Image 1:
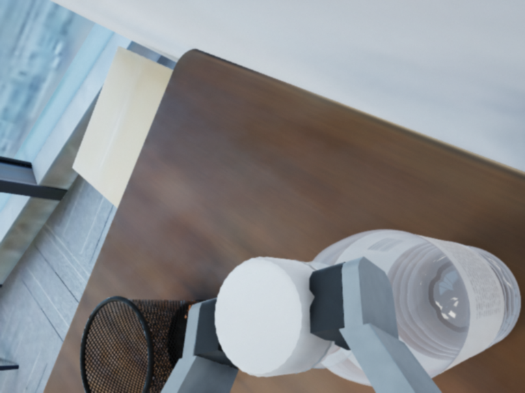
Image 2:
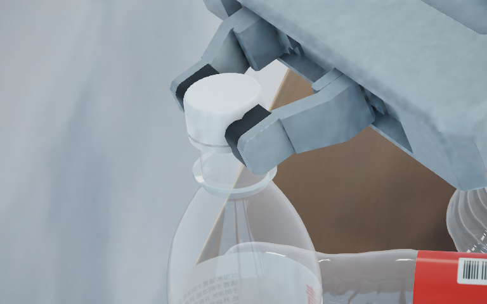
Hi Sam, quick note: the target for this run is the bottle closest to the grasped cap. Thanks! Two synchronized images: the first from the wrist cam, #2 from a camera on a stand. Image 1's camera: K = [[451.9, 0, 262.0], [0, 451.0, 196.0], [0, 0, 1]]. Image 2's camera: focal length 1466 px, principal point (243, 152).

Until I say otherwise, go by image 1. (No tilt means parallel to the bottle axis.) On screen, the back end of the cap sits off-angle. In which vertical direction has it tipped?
Up

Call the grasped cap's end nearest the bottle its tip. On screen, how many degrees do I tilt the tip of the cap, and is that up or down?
3°, up

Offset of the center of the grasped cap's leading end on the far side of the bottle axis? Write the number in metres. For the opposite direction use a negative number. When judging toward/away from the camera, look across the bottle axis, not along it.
-0.0025

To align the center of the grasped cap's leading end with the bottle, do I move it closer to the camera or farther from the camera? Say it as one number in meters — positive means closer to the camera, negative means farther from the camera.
-0.0025
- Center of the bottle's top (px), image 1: (312, 313)
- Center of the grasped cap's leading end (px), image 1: (293, 314)
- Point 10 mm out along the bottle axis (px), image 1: (295, 315)
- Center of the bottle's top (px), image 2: (234, 166)
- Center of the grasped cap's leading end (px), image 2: (228, 132)
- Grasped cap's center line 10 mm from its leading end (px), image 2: (225, 109)
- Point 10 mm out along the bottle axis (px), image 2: (232, 144)
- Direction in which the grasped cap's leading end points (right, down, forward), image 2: [0.12, 0.84, 0.53]
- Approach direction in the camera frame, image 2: [0.07, 0.85, 0.52]
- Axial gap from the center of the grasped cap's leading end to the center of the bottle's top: 0.0143 m
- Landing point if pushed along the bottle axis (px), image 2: (231, 163)
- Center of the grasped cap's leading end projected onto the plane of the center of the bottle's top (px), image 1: (319, 312)

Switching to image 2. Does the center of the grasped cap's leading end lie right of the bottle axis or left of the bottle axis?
Left

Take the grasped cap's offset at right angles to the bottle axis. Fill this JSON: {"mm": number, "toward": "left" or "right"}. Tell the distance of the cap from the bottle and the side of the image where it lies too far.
{"mm": 1.2, "toward": "left"}
